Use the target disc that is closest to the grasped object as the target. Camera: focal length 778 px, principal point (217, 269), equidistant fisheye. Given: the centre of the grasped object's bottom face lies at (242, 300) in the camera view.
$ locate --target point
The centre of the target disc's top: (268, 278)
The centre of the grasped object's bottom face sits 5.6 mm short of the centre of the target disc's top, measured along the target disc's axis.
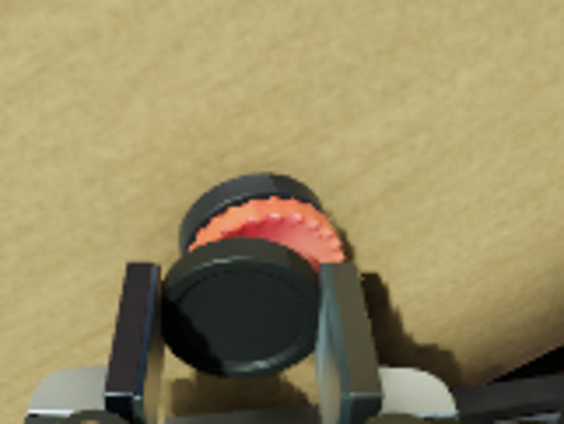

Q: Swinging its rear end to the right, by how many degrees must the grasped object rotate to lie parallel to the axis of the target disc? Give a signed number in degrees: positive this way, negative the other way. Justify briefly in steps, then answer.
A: Leading end at (242, 300)
10 mm back along its center line: (242, 337)
If it were straight, that would be at (252, 338)
The difference has a component of 9.7 px to the left
At about 5.42 px/mm, that's 9.7 / 5.42 = 1.8 mm
Its rear end leans asin(1.8 / 10) = 10° that way, so its leading end points to the right
Answer: 10
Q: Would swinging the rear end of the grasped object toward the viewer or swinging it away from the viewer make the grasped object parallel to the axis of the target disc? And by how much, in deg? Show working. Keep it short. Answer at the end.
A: Leading end at (242, 300)
10 mm back along its center line: (242, 337)
If it were straight, that would be at (252, 338)
The difference has a component of 3.4 px toward the viewer
At about 3.49 px/mm, that's 3.4 / 3.49 = 1.0 mm
Its rear end leans asin(1.0 / 10) = 6° that way, so its leading end points away from the viewer
Answer: 6° away
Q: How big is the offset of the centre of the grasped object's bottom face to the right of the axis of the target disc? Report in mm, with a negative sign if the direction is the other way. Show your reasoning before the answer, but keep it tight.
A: Leading end at (242, 300), target disc at (268, 278)
Gap along the axis ≈ 5.6 mm
Pushed straight on, it lands at (236, 280)
Its miss has a component of 31.4 px to the left
Scale that way ≈ 5.01 px/mm
Offset = 31.4 / 5.01 = 6.3 mm
Answer: -6.3
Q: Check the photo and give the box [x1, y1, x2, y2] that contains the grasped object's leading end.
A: [159, 235, 324, 356]
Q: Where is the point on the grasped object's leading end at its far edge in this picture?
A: (258, 355)
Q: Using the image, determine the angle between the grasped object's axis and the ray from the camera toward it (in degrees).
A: 43
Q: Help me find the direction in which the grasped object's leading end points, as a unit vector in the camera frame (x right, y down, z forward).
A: [0.02, -0.65, 0.76]
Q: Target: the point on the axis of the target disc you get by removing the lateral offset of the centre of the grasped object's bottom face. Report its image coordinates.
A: (274, 297)
